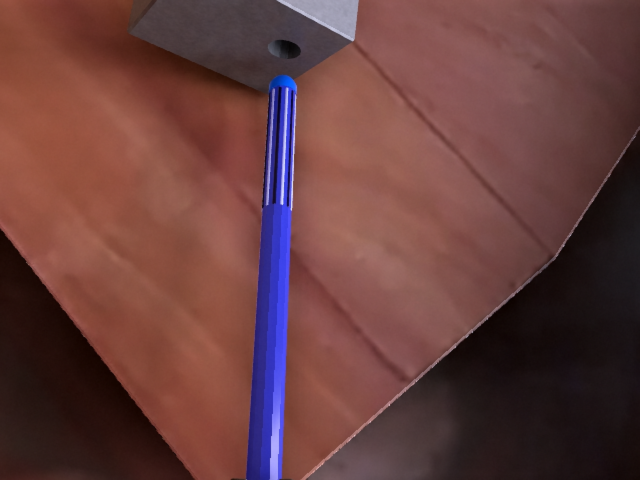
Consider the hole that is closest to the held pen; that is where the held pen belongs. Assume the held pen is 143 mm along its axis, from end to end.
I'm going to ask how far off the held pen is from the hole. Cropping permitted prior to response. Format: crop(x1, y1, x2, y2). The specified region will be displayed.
crop(170, 20, 360, 210)
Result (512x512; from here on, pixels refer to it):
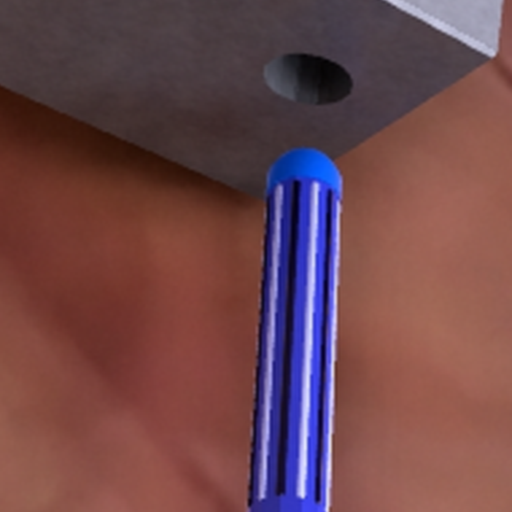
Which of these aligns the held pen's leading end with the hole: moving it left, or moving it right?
Left
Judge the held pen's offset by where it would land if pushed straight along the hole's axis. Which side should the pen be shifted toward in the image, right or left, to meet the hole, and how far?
Left, 0.8 mm
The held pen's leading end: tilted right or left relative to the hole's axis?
Left
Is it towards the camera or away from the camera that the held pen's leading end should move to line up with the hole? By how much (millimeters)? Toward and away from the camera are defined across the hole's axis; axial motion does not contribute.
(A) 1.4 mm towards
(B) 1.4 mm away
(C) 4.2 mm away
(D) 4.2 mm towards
D
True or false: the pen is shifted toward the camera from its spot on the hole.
False
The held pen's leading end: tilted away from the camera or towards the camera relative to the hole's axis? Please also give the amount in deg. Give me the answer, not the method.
Away, 12 degrees
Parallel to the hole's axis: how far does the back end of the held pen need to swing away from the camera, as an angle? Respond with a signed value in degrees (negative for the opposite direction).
12
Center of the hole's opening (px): [308, 79]
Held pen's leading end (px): [304, 166]
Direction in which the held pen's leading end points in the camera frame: [0.01, -0.89, 0.46]
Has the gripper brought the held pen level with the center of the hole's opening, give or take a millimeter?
No
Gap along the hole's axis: 6.4 mm
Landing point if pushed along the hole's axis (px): [313, 105]
